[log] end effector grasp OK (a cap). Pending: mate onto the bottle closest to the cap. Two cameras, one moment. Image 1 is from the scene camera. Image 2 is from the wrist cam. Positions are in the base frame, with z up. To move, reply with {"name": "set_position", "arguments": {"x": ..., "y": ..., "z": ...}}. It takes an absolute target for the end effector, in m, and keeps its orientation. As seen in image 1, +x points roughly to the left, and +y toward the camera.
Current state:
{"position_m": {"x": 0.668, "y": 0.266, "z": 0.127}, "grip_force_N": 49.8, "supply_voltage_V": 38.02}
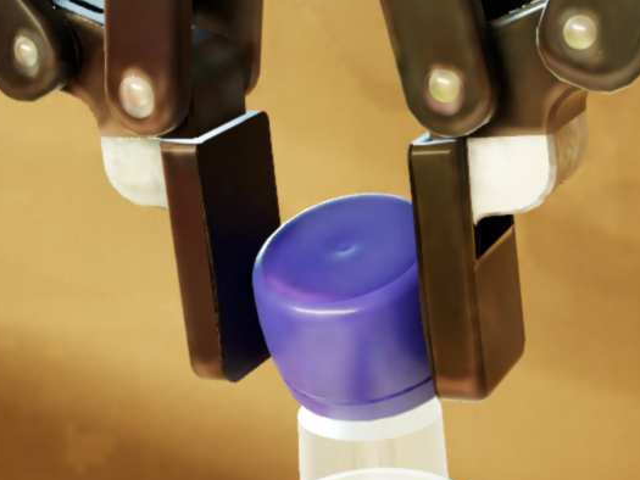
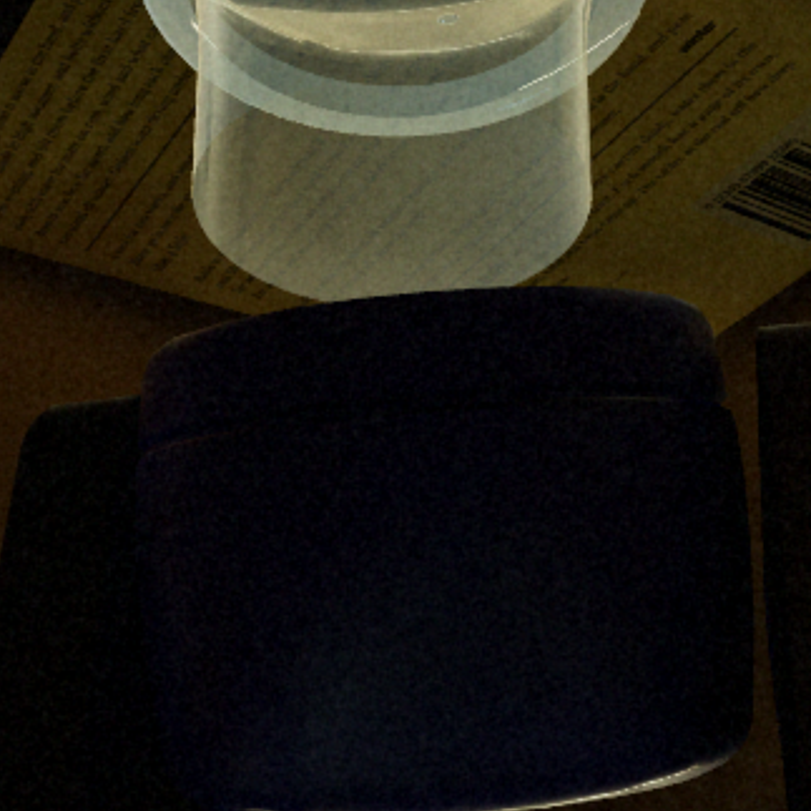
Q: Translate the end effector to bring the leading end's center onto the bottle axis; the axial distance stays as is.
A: {"name": "set_position", "arguments": {"x": 0.670, "y": 0.265, "z": 0.127}}
